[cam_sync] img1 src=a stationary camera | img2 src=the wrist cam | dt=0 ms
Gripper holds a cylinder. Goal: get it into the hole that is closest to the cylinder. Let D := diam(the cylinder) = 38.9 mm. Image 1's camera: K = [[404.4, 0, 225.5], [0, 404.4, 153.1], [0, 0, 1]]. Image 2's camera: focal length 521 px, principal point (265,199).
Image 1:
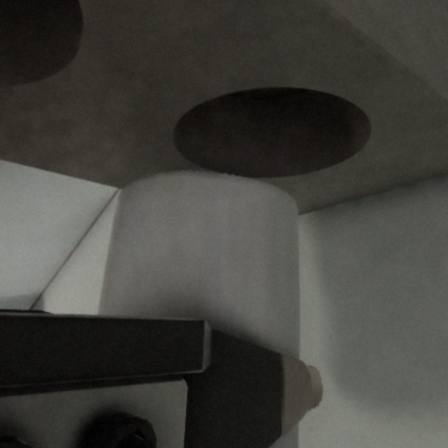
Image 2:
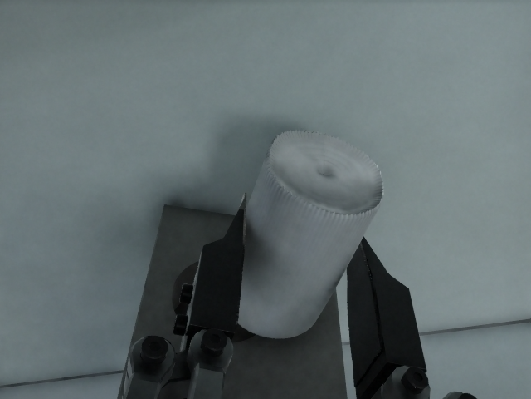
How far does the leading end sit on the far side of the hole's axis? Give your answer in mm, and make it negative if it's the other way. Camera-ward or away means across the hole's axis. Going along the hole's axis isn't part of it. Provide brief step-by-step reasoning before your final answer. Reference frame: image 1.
Image 1: leading end at (209,197), hole at (270,142)
Image 2: leading end at (269,295), hole at (223,297)
Let g be the gap along the axis, d the offset away from image 1's camera, and s the offset to the right in image 1
s ≈ -12.9 mm
In image 1 it looks 11.1 mm out along the axis: 0.9 g + 0.44 d + 0.04 s = 11.1
In image 2 it looks 16.5 mm across the axis (right is positive): 0.66 d - 0.75 s = 16.5
Solving: g = 7.9 mm, d = 10.3 mm
So: 10.3
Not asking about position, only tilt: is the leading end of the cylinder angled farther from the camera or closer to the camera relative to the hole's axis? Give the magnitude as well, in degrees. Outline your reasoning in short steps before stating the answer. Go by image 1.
If it were straight, the cylinder would be seen about 71° from end-on
It's seen about 74° from end-on
Its rear end leans 74 - 71 = 3° farther from the camera, so its leading end points closer to the camera
So: closer, 3 deg
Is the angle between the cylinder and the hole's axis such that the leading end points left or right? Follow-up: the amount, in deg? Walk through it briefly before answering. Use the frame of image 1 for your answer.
Leading end at (209,197)
20 mm back along its center line: (202,294)
If it were straight, that would be at (208,293)
The difference has a component of 6.0 px left
At about 5.05 px/mm, that's 6.0 / 5.05 = 1.2 mm
Its rear end leans asin(1.2 / 20) = 3° that way, so its leading end points right
So: right, 3 deg
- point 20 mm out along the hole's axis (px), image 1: (275,241)
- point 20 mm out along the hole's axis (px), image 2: (231,262)
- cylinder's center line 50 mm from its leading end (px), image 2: (313,199)
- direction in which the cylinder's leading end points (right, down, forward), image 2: [-0.26, 0.71, 0.66]
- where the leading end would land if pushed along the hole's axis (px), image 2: (265,308)
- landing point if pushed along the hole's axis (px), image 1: (210,163)
